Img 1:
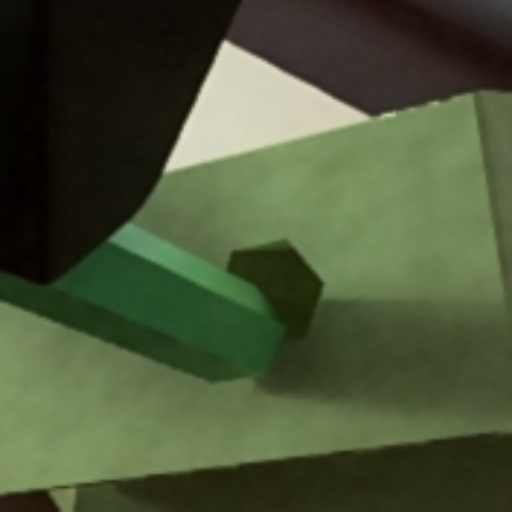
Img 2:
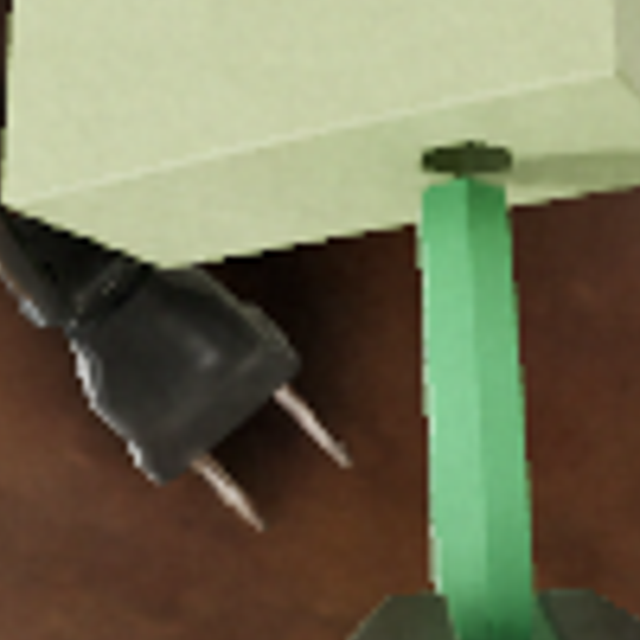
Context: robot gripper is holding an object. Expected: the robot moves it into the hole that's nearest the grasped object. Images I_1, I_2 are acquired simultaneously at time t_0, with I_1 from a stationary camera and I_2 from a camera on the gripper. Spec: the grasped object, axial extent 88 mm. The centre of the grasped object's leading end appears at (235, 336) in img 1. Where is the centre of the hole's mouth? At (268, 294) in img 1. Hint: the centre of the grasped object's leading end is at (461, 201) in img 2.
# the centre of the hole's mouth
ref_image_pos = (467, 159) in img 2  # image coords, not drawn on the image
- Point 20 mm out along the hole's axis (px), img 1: (132, 305)
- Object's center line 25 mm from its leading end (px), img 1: (90, 271)
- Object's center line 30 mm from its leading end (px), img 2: (481, 548)
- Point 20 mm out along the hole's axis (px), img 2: (475, 404)
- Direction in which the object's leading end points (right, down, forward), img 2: [-0.01, -0.93, 0.36]
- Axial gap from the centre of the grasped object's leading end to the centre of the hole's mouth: 2.4 mm
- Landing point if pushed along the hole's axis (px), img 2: (460, 173)
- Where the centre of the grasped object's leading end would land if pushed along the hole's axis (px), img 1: (250, 334)
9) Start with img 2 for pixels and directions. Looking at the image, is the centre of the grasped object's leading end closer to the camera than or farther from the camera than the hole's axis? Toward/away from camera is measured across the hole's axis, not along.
Farther
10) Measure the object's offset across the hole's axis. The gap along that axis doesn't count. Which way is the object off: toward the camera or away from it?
Away from the camera, 3.3 mm.
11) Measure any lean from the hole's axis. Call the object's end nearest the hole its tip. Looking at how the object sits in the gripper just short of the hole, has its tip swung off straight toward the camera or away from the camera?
Its tip has swung 14° away from the camera.
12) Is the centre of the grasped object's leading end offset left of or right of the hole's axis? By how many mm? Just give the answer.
Left, 0.6 mm
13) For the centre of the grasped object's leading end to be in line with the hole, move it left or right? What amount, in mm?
Right, 0.6 mm
